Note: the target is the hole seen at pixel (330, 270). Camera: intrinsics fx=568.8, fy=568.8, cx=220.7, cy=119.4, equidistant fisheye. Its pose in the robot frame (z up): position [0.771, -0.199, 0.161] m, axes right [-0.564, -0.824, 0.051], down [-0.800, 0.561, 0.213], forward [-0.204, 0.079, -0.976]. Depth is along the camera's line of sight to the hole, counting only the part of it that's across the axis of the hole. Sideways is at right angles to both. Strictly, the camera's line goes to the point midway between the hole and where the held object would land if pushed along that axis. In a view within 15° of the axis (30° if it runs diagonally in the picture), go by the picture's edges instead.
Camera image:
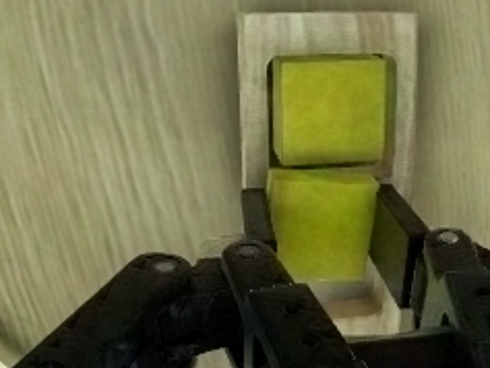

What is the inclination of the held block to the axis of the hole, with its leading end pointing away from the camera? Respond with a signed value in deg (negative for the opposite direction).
1
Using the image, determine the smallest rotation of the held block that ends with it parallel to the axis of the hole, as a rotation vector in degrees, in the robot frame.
[1, -1, 0]
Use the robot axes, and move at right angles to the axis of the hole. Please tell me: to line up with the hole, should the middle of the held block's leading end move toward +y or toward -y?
+y
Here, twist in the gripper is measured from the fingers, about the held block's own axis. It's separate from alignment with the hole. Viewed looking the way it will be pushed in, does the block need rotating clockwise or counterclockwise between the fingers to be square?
counterclockwise
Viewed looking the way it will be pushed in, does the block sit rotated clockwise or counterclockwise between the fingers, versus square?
clockwise
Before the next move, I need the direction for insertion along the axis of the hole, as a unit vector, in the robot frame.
[0.00, 0.00, -1.00]
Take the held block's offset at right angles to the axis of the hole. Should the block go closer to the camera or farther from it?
Farther
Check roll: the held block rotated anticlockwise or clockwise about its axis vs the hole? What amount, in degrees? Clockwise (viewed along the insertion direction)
clockwise, 6°
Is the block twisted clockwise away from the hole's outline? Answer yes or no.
Yes
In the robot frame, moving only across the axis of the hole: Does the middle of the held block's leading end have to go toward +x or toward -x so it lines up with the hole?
-x
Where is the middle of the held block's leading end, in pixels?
[314, 219]
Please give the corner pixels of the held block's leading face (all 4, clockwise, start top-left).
[268, 166], [370, 172], [355, 266], [258, 263]
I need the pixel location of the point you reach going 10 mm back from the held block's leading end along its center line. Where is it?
[320, 232]
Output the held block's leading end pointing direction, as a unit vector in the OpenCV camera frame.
[-0.03, -0.21, 0.98]
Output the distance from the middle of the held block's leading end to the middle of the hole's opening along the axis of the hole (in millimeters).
4 mm
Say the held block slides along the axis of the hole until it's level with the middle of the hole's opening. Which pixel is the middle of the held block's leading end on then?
[311, 214]
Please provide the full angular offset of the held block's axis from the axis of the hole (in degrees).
1°
